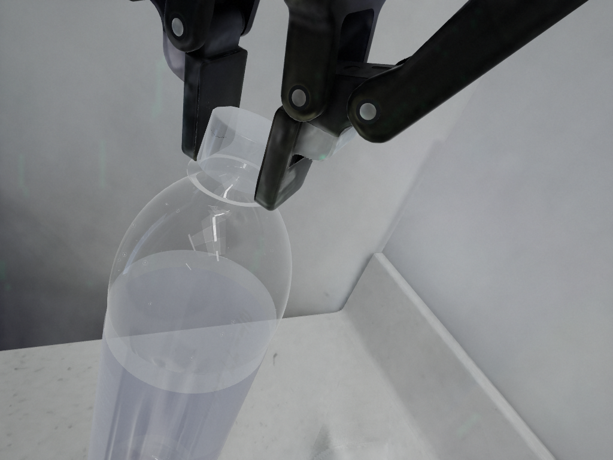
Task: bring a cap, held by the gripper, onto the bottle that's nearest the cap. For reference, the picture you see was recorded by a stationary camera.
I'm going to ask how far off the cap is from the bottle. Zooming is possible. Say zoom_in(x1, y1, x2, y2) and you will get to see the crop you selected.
zoom_in(140, 90, 320, 270)
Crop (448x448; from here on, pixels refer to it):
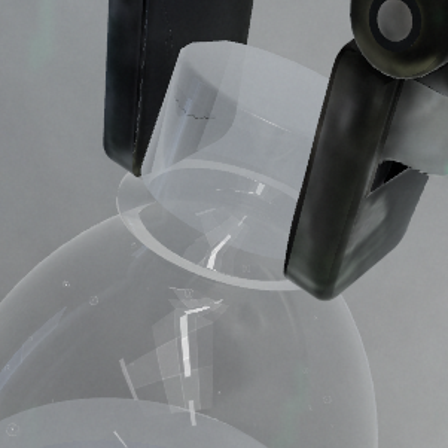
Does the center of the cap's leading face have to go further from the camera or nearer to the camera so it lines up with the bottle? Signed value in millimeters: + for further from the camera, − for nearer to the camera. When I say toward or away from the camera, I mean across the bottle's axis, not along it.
-1
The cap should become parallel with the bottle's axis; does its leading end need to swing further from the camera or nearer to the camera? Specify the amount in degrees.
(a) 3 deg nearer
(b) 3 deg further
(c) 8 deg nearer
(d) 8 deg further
b
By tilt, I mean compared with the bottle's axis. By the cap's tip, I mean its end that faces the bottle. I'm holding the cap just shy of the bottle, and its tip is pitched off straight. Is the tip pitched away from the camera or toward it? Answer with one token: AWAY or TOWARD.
TOWARD
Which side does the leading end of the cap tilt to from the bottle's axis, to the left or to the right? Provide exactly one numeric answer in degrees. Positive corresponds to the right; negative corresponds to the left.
-5
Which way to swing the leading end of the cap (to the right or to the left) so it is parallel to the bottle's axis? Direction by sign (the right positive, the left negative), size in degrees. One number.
5
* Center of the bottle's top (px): [237, 213]
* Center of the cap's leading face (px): [244, 202]
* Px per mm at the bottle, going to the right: 7.1
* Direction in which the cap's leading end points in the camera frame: [-0.42, 0.79, 0.45]
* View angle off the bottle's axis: 63 deg
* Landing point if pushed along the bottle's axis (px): [241, 212]
